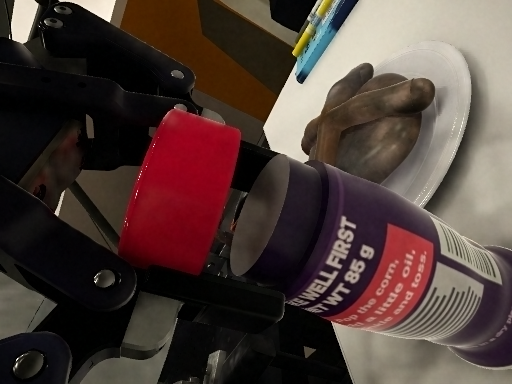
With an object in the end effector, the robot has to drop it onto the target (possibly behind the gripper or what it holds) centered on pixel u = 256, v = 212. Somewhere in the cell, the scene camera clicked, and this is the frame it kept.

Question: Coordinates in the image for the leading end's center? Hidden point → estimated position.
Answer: (213, 206)

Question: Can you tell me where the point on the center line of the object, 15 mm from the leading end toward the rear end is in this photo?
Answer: (166, 192)

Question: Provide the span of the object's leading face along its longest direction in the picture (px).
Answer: 166 px

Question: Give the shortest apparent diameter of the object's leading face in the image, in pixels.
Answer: 17 px

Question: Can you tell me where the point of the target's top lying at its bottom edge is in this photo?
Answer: (232, 273)

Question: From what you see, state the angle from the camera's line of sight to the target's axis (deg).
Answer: 73.7°

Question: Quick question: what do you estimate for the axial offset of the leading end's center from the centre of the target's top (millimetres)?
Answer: 13.8 mm

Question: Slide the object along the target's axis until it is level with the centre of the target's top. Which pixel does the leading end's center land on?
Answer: (253, 222)

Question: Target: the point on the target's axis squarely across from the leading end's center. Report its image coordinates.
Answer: (217, 196)

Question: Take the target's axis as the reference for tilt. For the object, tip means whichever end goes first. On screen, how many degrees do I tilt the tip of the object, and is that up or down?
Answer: 4.5°, down

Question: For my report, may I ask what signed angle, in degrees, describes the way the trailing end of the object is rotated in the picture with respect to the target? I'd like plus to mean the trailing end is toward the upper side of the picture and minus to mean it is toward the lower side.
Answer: -4.5°

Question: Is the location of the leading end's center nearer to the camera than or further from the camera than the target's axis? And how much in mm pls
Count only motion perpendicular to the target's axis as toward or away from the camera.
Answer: nearer, 0.3 mm

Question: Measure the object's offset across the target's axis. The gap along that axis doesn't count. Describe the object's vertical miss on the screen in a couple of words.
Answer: Too far down

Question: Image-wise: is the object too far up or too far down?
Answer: Too far down

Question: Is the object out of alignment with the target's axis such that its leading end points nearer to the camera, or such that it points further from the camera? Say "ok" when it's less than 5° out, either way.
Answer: ok

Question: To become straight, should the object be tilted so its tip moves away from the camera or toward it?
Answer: It should be tilted so its tip moves away from the camera.
